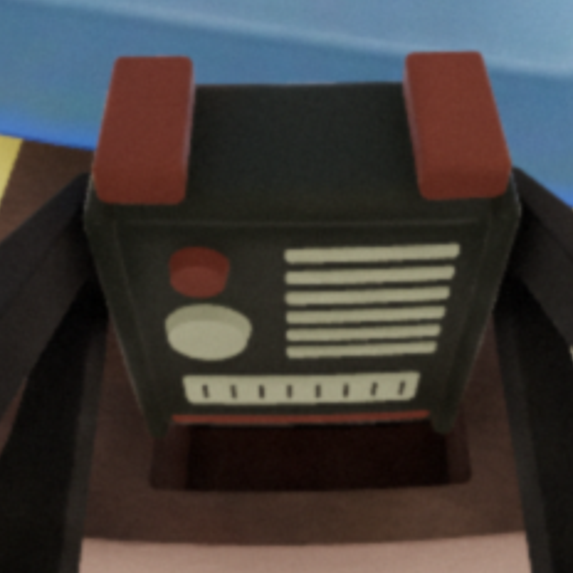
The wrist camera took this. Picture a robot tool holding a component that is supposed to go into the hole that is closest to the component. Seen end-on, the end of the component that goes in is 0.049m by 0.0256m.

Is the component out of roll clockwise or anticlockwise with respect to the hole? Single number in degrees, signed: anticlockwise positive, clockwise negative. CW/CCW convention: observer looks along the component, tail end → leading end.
1
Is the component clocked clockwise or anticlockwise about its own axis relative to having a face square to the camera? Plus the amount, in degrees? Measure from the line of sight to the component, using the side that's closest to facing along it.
1 degree anticlockwise
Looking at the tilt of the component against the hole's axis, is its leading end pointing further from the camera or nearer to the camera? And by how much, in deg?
4 degrees further
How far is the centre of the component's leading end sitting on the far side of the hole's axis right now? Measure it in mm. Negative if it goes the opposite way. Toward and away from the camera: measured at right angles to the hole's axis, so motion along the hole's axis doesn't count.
5.8
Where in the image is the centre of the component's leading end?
[299, 377]
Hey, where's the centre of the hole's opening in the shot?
[309, 417]
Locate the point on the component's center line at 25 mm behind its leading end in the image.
[299, 297]
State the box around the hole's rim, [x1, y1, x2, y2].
[147, 341, 472, 489]
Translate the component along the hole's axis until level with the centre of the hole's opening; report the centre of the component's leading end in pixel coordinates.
[300, 389]
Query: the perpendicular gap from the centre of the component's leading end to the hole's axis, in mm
5.9
